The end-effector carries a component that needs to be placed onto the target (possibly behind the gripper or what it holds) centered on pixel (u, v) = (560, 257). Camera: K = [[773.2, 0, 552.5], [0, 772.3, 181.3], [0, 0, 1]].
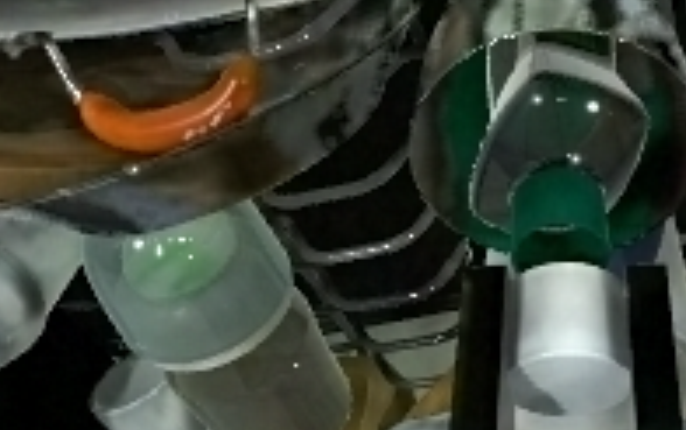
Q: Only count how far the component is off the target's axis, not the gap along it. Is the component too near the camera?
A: Yes
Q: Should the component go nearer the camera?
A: No
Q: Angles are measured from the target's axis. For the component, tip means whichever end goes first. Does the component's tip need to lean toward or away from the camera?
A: It needs to lean away from the camera.
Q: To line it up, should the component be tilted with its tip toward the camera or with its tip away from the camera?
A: Tilt it 6° with its tip away from the camera.
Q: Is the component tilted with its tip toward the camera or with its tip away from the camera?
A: It's tilted 6° with its tip toward the camera.
